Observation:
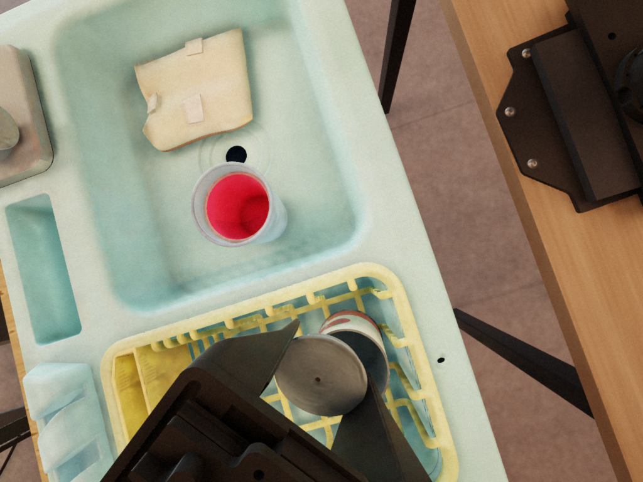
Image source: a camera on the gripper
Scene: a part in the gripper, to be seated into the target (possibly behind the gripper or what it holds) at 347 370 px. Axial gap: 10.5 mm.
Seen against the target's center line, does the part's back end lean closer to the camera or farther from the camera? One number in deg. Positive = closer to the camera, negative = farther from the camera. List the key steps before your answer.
Leading end at (321, 368)
10 mm back along its center line: (317, 383)
If it were straight, that would be at (319, 376)
The difference has a component of 7.8 px farther from the camera
At about 2.16 px/mm, that's 7.8 / 2.16 = 3.6 mm
Its back end leans asin(3.6 / 10) = 21° that way, so its leading end points closer to the camera
Final answer: -21
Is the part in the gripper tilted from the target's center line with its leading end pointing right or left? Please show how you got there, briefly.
Leading end at (321, 368)
10 mm back along its center line: (317, 383)
If it were straight, that would be at (319, 376)
The difference has a component of 1.5 px left
At about 2.13 px/mm, that's 1.5 / 2.13 = 0.7 mm
Its back end leans asin(0.7 / 10) = 4° that way, so its leading end points right
Final answer: Right
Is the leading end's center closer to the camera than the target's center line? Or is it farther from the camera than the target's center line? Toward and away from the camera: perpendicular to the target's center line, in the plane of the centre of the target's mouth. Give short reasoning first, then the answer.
Leading end at (321, 368), target at (347, 370)
Gap along the axis ≈ 10.5 mm
Pushed straight in, it lands at (323, 361)
Its miss has a component of 4.1 px closer to the camera
Scale that way ≈ 1.9 px/mm
Offset = 4.1 / 1.9 = 2.2 mm
Final answer: Closer
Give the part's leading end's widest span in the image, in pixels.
83 px
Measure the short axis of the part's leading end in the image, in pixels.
65 px
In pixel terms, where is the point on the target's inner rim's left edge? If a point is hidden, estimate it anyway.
(308, 362)
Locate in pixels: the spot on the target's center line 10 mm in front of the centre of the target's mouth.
(346, 378)
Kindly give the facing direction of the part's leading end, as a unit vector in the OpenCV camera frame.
[0.23, -0.29, 0.93]
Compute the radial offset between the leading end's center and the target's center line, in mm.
13.1 mm
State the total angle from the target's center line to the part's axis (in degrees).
21°
